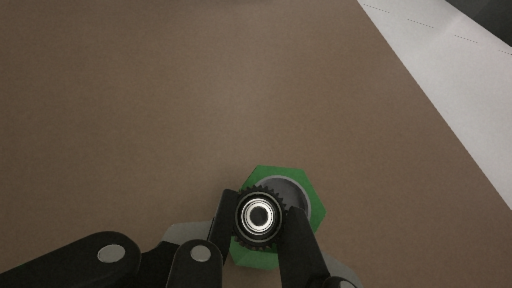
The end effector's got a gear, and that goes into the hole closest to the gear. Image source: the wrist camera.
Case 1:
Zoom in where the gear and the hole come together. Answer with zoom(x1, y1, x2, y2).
zoom(150, 68, 370, 288)
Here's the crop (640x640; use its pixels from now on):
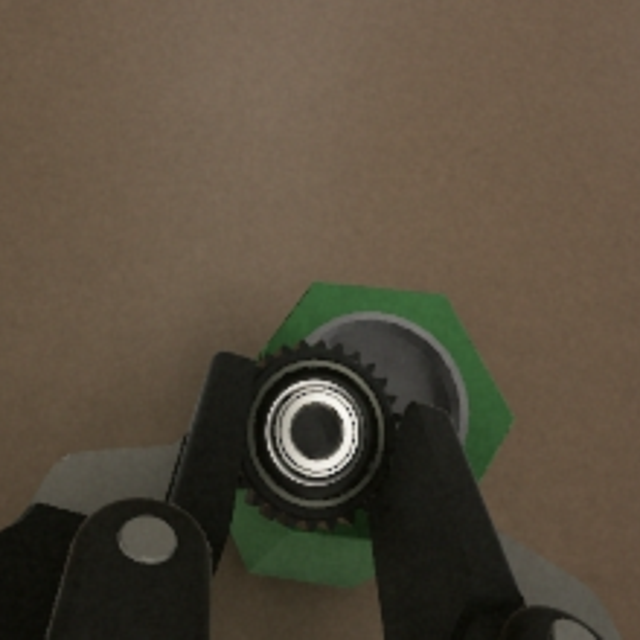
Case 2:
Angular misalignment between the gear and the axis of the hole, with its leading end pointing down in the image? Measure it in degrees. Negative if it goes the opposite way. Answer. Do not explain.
-3
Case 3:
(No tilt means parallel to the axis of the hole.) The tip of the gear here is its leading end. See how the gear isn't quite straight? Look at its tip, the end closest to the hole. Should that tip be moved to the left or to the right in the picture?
Right
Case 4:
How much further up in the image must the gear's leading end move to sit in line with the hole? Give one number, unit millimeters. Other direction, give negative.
+5.4
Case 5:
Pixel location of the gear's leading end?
(302, 434)
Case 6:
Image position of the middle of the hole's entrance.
(373, 404)
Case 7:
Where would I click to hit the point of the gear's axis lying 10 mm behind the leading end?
(314, 431)
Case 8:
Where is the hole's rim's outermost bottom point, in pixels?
(377, 499)
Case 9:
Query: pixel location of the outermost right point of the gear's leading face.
(382, 435)
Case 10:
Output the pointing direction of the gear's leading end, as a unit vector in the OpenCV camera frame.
[-0.20, 0.35, 0.92]
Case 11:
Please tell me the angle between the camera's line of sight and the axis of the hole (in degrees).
11°
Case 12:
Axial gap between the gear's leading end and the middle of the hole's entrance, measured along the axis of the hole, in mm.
Unclear from nearly end-on: probably 0 to 8 mm. A side view would help.
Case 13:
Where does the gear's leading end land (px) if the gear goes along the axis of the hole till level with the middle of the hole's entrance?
(302, 435)
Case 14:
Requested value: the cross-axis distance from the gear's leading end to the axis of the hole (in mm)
13.8 mm
